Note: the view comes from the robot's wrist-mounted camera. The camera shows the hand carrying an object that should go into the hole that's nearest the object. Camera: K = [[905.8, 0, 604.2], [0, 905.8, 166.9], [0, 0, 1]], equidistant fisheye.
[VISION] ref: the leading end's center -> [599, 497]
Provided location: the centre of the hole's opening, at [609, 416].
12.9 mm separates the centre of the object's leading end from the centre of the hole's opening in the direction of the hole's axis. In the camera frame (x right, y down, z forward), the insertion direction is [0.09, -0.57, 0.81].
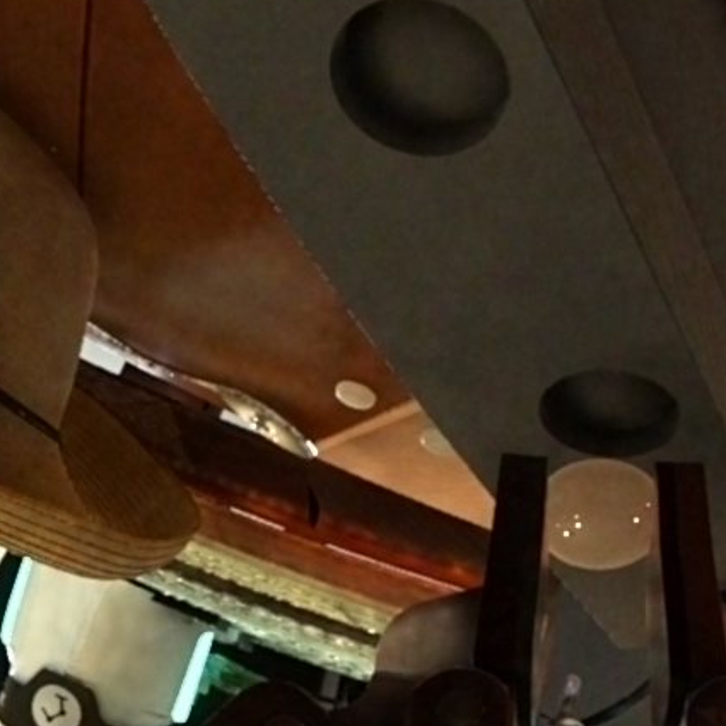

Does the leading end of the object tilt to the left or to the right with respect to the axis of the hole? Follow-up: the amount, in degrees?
Left, 3 degrees
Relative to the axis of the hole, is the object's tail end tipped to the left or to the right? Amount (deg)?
Right, 3 degrees
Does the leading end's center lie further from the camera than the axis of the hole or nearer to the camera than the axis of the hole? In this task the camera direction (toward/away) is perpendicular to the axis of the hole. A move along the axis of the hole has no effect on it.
Further
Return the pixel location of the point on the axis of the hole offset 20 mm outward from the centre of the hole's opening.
[597, 522]
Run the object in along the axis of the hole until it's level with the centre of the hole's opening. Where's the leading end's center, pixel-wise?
[607, 431]
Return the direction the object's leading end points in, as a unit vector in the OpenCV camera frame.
[0.01, -0.35, 0.93]
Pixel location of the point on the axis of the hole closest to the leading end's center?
[601, 482]
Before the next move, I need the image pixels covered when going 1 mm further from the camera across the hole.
3.9
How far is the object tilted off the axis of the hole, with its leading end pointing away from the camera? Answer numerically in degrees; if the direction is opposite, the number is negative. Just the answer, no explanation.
15
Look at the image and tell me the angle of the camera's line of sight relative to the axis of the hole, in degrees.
51 degrees
